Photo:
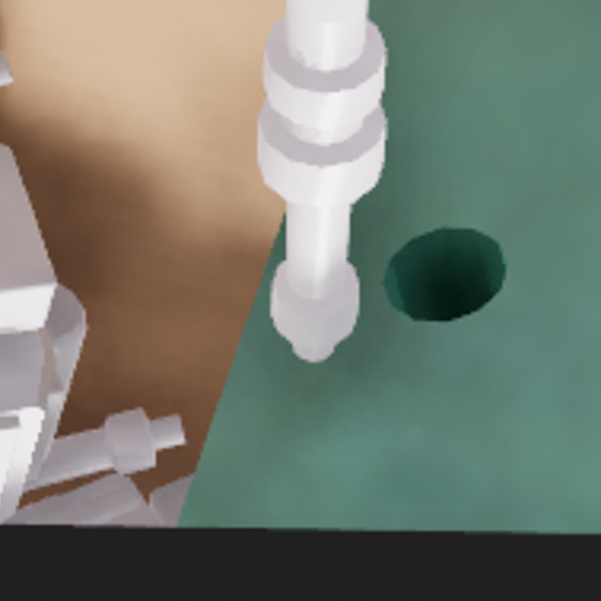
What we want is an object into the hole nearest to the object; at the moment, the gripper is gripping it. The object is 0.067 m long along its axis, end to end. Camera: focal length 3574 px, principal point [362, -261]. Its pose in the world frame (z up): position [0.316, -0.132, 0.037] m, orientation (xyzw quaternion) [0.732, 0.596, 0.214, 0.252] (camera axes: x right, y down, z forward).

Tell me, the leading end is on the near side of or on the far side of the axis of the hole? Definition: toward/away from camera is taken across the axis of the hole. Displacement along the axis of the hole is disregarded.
near side
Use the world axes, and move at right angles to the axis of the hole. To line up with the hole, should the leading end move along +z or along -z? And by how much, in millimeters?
6.5 mm -z
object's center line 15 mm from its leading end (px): [320, 153]
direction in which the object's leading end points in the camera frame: [-0.03, 0.74, 0.67]
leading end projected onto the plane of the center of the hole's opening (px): [325, 384]
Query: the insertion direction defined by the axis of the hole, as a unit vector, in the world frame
[1.00, 0.00, 0.00]
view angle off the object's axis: 38°
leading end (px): [313, 344]
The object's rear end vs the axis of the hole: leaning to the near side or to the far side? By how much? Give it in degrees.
6° to the near side
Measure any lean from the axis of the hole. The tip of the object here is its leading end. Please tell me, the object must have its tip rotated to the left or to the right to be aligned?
To the right.
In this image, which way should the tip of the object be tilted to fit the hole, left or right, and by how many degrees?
Right, 12 degrees
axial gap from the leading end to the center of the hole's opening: 3.1 mm
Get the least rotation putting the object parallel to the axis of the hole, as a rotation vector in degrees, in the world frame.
[0, -4, 13]
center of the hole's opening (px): [445, 274]
